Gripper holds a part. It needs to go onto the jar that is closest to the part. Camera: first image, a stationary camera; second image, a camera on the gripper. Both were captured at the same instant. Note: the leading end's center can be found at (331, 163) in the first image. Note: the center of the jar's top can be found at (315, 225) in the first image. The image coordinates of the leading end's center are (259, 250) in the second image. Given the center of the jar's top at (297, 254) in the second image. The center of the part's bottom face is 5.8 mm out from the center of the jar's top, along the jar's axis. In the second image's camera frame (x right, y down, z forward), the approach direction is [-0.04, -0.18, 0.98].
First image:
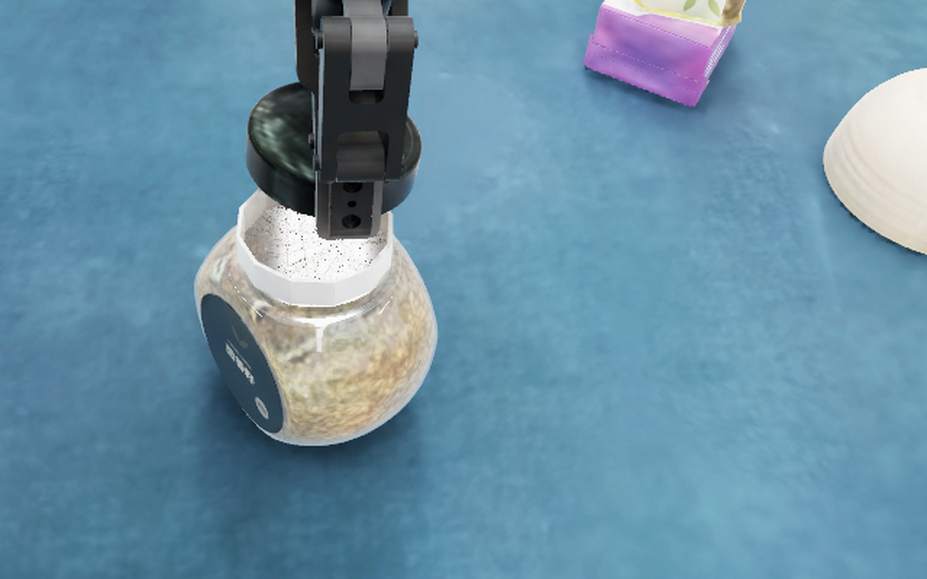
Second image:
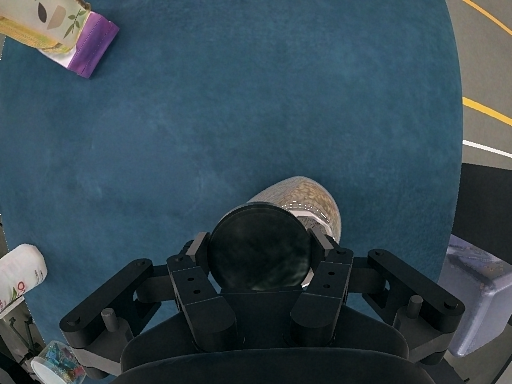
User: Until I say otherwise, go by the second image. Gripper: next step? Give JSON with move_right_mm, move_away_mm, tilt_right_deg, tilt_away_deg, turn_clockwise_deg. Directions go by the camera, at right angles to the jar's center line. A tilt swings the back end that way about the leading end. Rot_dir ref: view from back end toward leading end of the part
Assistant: {"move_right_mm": 23.3, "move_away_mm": 14.2, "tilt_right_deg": 0, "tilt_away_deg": 6, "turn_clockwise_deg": 0}
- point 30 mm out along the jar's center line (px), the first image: (316, 162)
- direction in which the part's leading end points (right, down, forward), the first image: [-0.21, 0.69, 0.70]
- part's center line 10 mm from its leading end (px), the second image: (259, 255)
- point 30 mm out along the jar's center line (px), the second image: (307, 276)
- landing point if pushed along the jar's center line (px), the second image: (259, 246)
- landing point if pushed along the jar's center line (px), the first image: (331, 174)

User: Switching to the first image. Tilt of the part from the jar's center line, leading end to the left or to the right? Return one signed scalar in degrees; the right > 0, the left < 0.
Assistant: -6.1

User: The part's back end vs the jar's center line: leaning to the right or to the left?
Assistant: right
